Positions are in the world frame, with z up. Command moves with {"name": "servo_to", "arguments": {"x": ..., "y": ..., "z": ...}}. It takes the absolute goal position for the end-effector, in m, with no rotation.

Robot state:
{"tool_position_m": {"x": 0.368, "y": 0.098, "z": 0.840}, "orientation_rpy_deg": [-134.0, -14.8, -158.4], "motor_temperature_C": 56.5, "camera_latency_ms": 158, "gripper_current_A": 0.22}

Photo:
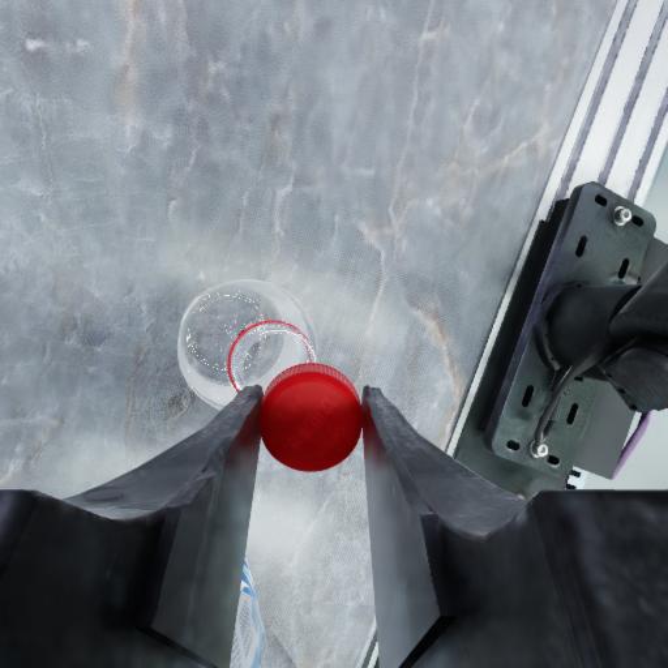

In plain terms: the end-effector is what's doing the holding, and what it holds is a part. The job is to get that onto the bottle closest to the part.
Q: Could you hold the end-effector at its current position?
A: {"name": "servo_to", "arguments": {"x": 0.368, "y": 0.098, "z": 0.840}}
